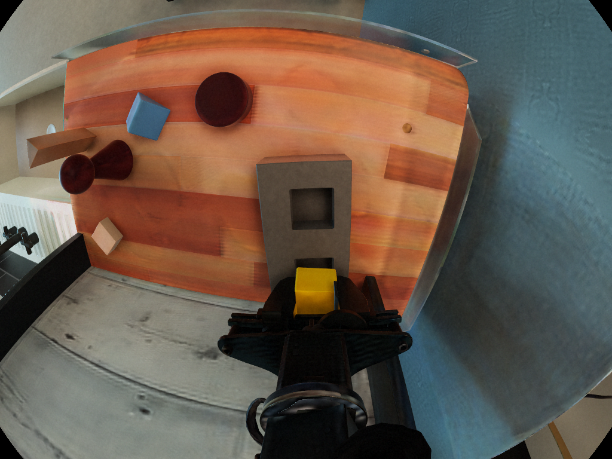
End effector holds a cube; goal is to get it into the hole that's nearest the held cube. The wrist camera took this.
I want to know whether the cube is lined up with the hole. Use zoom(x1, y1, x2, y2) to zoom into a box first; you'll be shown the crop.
zoom(270, 230, 370, 330)
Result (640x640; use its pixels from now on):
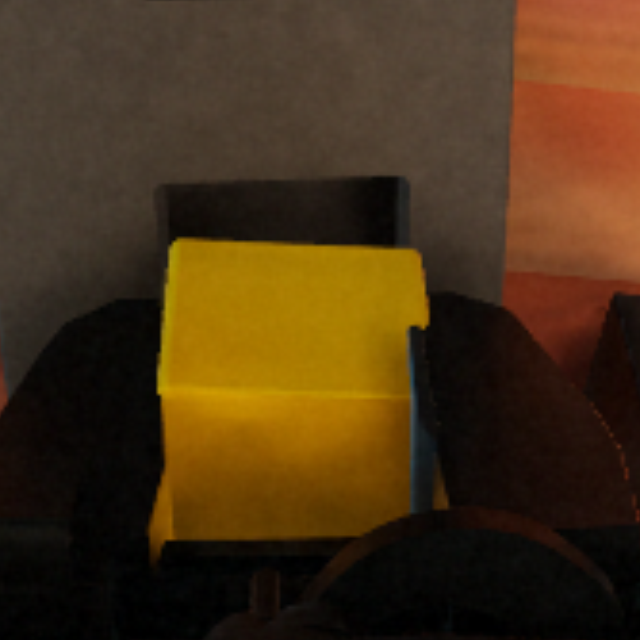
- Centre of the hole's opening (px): [284, 285]
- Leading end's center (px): [288, 340]
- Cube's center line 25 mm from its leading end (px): [290, 481]
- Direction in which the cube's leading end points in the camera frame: [0.02, -0.42, 0.91]
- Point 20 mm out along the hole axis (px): [288, 389]
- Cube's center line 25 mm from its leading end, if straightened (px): [292, 480]
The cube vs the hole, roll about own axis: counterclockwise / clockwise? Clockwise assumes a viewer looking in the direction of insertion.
Clockwise
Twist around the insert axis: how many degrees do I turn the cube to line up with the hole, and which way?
5°, counterclockwise
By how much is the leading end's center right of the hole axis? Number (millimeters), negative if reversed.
0
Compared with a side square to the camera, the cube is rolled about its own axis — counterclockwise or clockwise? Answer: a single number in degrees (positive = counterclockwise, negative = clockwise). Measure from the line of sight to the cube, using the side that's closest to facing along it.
-5
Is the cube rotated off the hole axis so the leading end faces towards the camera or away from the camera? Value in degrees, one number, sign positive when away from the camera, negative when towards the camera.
0
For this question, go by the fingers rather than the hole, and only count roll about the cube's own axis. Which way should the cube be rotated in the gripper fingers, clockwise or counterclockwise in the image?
Counterclockwise
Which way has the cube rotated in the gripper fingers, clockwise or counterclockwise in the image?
Clockwise
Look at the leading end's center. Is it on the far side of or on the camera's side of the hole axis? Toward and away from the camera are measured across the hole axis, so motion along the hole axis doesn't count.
Far side
